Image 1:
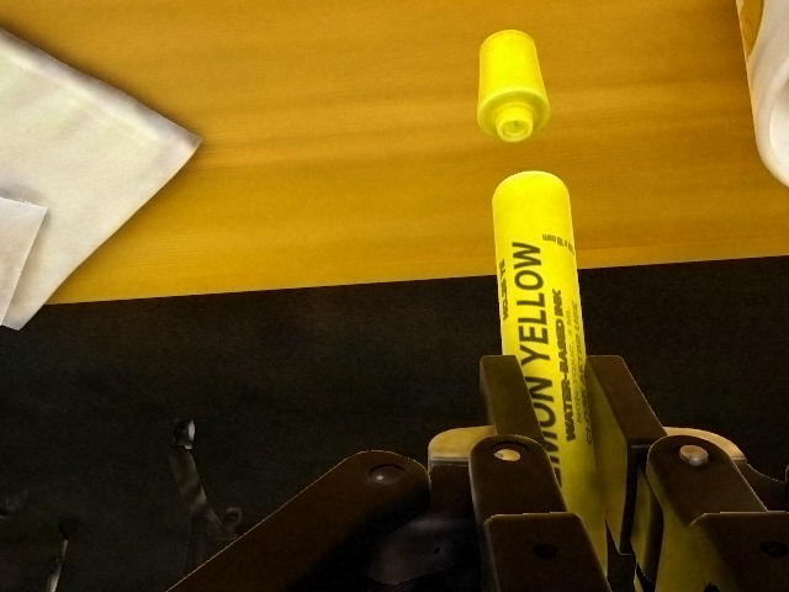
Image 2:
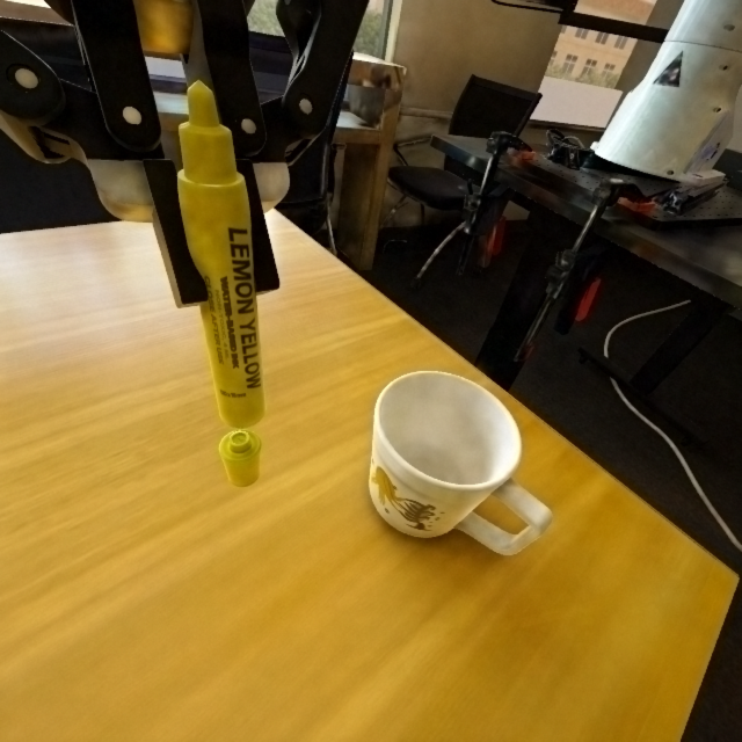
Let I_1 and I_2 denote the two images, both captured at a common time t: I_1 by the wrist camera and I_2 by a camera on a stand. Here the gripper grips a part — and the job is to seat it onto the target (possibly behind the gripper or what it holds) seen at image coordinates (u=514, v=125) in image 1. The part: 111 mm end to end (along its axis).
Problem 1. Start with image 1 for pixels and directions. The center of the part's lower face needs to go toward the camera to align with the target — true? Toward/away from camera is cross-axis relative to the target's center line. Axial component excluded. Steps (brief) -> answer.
Image 1: leading end at (529, 194), target at (514, 125)
Image 2: leading end at (243, 412), target at (239, 440)
Let g be the gap along the axis, d the offset away from image 1's camera, and s the offset to the right in image 1
s ≈ 2.0 mm
In image 1 it looks 16.7 mm out along the axis: 0.7 g + 0.71 d = 16.7
In image 2 it looks 11.3 mm out along the axis: 0.6 g - 0.74 d + 0.3 s = 11.3
Solving: g = 21.1 mm, d = 2.7 mm
Answer: yes
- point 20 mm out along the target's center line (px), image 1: (520, 185)
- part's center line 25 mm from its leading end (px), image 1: (537, 279)
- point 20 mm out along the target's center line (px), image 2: (235, 412)
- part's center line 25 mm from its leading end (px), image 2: (237, 368)
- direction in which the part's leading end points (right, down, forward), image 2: [-0.15, 0.72, 0.68]
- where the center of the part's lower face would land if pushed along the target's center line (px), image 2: (246, 442)
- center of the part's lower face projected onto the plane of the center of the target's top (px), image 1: (523, 131)
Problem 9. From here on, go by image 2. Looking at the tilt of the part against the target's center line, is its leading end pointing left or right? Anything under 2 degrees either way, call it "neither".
neither
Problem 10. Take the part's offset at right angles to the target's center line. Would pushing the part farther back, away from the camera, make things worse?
No
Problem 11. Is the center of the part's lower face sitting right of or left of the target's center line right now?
right
